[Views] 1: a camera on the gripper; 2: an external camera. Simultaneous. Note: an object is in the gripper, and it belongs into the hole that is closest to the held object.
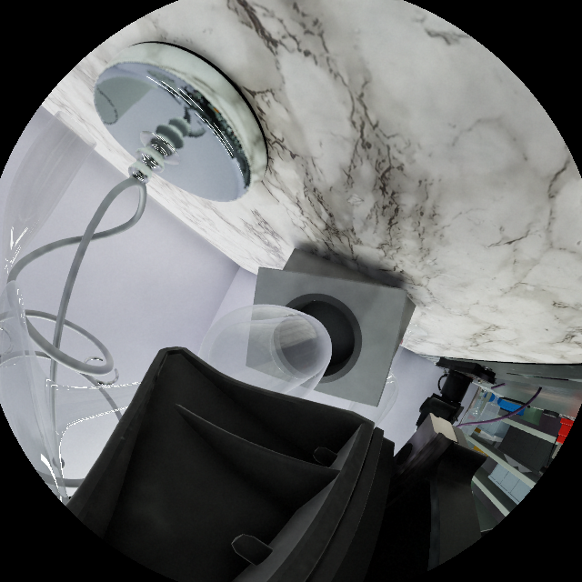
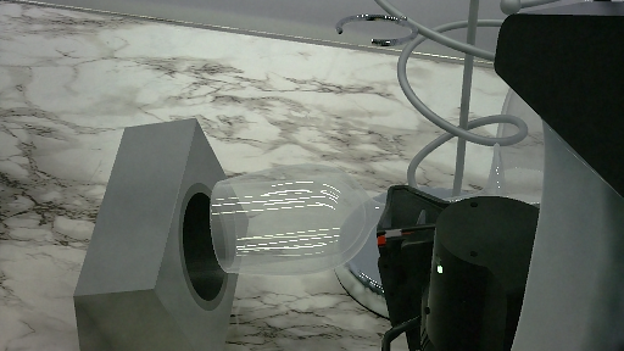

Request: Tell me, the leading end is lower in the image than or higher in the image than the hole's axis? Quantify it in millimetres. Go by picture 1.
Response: lower, 4.6 mm
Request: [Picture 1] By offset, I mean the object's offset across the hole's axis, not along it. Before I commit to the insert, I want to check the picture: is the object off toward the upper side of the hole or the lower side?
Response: It's off toward the lower side in the picture.
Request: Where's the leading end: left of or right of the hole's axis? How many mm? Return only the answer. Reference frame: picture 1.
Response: left, 10.4 mm
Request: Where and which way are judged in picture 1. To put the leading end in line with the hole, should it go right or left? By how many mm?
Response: right, 10.4 mm
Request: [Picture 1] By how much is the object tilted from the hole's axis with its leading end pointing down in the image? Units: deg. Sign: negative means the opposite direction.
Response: +5
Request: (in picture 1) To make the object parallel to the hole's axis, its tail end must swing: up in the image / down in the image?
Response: down
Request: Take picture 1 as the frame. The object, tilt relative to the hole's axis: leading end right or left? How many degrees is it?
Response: right, 3°
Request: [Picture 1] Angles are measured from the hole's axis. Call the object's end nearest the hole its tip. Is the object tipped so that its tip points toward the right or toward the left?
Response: Its tip points toward the right.
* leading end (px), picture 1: (298, 347)
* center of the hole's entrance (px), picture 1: (315, 340)
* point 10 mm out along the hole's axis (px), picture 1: (311, 342)
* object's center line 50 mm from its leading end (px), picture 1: (266, 358)
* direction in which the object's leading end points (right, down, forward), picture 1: [0.44, 0.09, 0.89]
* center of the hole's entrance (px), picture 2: (205, 246)
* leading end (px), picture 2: (223, 226)
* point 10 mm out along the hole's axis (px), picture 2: (219, 245)
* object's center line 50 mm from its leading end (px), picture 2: (299, 219)
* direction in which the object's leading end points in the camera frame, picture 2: [-0.97, 0.10, 0.20]
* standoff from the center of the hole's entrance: 13.3 mm
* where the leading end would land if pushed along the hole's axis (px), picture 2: (204, 228)
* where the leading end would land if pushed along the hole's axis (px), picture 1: (303, 344)
